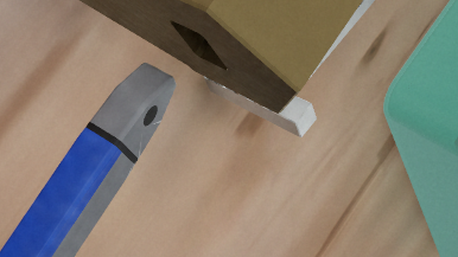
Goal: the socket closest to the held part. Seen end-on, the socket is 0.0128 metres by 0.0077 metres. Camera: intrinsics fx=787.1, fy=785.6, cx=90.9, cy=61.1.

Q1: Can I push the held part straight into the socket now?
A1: Not yet. Twist the held part 12° counterclockwise, as seen from its rear end. Move the held part 2.7 mm right and 6.9 mm toward the camera. Then guide it straight in.
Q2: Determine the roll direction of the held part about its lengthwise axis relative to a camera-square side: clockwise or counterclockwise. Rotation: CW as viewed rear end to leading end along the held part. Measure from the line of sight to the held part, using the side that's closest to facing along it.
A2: Counterclockwise
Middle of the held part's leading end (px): (161, 71)
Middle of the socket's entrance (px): (199, 45)
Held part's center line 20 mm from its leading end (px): (97, 165)
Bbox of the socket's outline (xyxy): [167, 18, 230, 72]
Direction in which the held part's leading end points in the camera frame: [0.56, -0.81, 0.16]
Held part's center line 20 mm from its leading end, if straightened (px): (94, 163)
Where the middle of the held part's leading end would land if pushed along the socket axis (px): (180, 43)
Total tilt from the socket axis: 2°
